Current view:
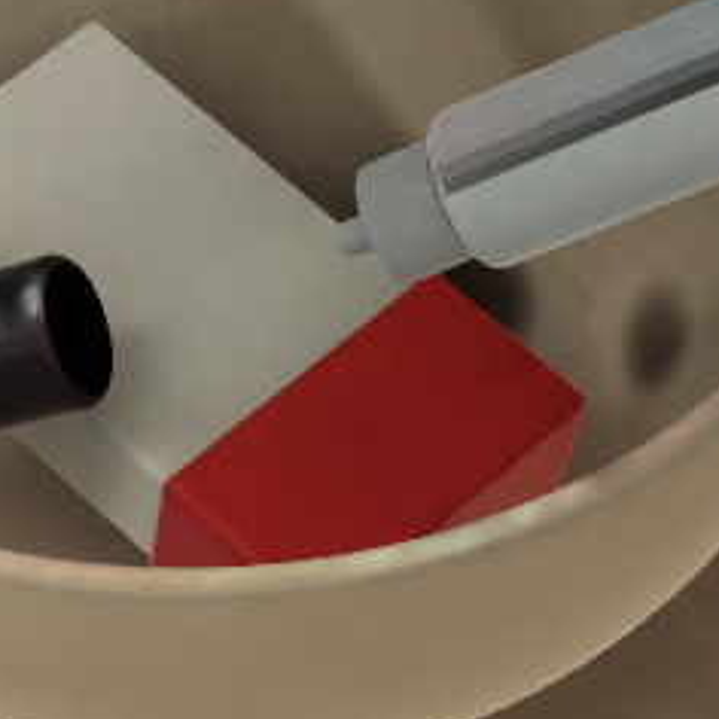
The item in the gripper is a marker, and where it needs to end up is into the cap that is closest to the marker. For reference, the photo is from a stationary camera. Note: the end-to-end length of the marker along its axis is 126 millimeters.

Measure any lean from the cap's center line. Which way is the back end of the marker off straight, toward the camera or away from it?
Toward the camera, by 2°.
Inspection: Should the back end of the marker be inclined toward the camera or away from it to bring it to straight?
The back end should be inclined 2° away from the camera.
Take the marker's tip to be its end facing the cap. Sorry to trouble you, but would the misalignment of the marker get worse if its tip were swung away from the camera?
Yes
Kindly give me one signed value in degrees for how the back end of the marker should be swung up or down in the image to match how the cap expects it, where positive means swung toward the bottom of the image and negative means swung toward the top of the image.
+7°
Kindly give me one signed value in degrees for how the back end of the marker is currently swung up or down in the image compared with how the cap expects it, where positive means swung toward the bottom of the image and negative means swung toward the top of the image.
-7°
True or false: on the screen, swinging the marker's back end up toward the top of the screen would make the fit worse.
True
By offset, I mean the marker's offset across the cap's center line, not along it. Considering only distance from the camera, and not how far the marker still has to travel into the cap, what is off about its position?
It is too far from the camera
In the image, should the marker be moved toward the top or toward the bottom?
Bottom
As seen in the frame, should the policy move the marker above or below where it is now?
Below
